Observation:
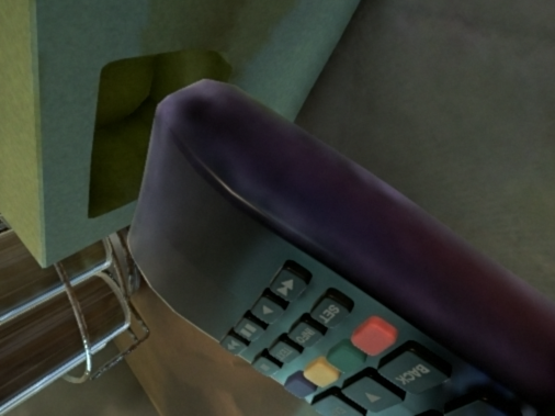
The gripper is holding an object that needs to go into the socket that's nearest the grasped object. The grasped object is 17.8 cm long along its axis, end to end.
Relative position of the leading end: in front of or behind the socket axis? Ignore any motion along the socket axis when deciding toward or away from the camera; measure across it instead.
In front
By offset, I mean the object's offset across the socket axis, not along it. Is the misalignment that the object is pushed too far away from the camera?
No
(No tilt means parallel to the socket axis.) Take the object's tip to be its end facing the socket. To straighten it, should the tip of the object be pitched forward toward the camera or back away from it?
The tip should be pitched back away from the camera.
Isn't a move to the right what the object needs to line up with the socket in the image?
Yes
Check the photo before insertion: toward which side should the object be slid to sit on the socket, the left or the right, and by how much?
The right, 3.5 mm
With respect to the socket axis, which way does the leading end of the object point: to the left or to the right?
Left
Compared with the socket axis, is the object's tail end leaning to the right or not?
Yes
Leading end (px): (160, 160)
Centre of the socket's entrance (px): (161, 133)
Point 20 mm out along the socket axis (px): (224, 203)
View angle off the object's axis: 73°
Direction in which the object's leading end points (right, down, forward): [-0.82, -0.58, -0.04]
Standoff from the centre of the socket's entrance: 6.4 mm
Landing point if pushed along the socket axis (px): (139, 137)
